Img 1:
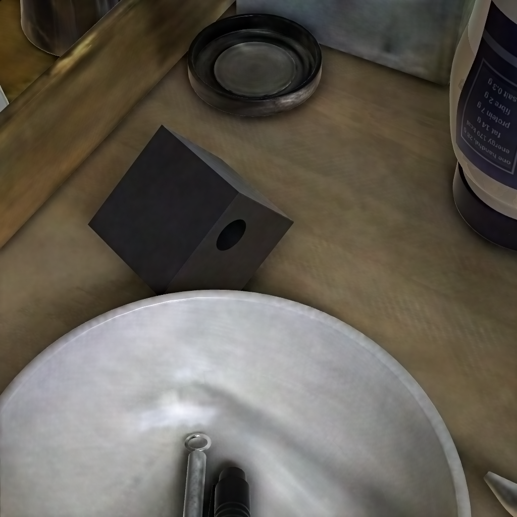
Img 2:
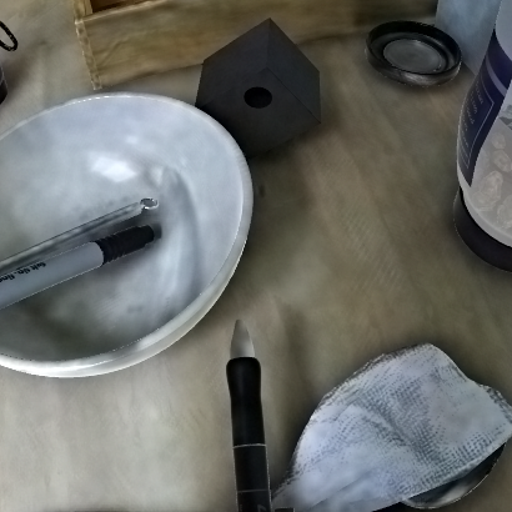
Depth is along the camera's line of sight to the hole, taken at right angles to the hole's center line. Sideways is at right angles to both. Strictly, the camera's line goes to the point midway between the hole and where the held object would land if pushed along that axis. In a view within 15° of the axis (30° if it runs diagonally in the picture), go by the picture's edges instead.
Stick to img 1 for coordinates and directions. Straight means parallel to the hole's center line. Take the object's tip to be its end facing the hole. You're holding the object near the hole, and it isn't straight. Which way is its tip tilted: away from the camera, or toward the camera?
toward
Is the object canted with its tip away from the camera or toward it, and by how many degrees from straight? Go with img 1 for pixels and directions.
Tip toward the camera, 11°
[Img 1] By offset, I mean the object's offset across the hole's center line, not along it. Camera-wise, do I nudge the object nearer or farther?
nearer
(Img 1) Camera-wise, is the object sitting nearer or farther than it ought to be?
farther
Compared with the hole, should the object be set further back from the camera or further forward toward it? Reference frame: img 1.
Further forward
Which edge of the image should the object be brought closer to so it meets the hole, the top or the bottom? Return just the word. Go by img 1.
top
